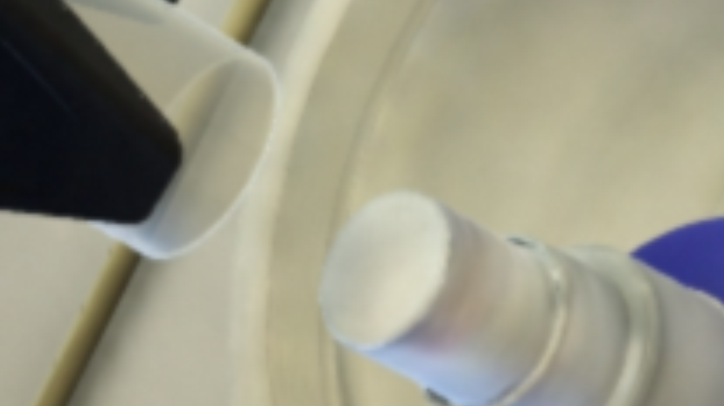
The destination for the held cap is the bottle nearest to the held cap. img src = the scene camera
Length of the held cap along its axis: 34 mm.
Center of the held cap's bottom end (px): [203, 155]
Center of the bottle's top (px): [380, 266]
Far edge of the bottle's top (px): [329, 238]
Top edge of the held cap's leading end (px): [260, 56]
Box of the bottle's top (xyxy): [315, 185, 446, 347]
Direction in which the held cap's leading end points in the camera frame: [0.71, 0.45, 0.55]
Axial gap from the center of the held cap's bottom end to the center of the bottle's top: 28.9 mm
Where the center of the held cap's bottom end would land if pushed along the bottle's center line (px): [396, 261]
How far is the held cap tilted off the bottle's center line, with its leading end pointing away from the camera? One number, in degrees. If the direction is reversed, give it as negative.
-11
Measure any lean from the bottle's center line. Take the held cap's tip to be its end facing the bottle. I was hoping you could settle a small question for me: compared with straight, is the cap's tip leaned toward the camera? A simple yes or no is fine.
Yes
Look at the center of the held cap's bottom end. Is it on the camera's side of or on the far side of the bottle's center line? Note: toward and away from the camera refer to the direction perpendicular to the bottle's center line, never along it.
Camera's side
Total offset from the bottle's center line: 2.1 mm
